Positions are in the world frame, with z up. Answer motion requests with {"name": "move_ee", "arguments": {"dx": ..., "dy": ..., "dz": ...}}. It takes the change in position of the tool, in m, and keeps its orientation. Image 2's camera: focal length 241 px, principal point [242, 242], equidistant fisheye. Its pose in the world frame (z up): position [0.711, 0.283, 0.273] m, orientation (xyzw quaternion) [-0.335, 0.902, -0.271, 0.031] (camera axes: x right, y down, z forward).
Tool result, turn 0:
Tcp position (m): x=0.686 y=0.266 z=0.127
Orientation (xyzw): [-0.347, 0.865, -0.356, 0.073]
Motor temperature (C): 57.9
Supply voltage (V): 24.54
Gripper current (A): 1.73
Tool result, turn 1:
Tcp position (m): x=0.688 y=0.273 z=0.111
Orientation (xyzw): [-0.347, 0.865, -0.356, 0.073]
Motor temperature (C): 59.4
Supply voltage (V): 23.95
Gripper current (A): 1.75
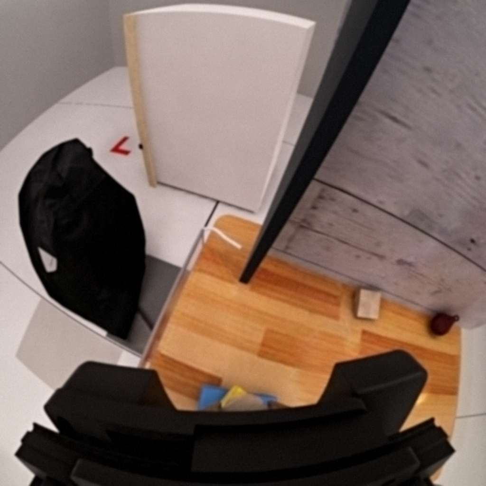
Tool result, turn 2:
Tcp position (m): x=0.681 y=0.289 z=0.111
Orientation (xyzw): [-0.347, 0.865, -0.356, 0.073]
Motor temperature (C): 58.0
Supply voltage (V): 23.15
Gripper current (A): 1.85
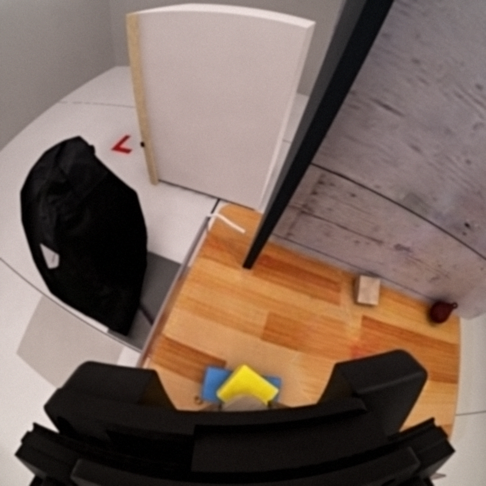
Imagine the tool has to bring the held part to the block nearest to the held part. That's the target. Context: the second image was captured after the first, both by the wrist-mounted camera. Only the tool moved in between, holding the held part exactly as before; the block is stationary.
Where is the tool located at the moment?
x=0.681 y=0.289 z=0.111
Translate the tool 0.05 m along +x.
{"name": "move_ee", "arguments": {"dx": 0.050, "dy": 0.000, "dz": 0.000}}
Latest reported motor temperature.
58.0 C
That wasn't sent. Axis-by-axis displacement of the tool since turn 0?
x=-0.005 y=0.023 z=-0.016
